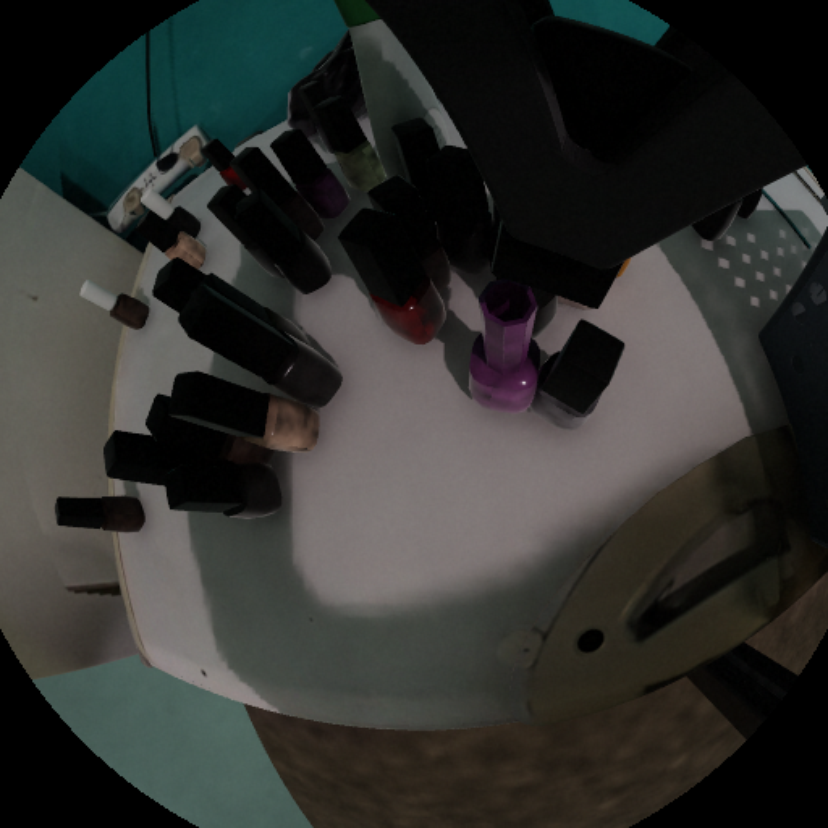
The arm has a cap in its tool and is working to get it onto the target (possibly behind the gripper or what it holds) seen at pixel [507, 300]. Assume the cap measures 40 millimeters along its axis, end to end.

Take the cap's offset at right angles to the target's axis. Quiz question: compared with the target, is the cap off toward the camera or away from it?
Toward it
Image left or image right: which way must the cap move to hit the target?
Image left
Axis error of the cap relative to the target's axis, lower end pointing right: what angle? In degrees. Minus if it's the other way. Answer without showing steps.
-7.0
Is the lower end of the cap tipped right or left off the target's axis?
Left
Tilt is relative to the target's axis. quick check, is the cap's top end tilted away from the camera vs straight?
yes
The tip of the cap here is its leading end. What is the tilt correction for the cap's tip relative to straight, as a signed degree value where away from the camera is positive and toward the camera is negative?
+5.5°
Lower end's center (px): (553, 252)
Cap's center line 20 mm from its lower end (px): (582, 161)
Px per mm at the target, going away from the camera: 3.3
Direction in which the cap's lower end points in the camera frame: [0.10, 0.27, 0.96]
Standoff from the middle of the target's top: 25 mm
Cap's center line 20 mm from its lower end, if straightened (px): (566, 164)
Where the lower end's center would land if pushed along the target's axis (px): (540, 317)
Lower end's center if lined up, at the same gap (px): (508, 233)
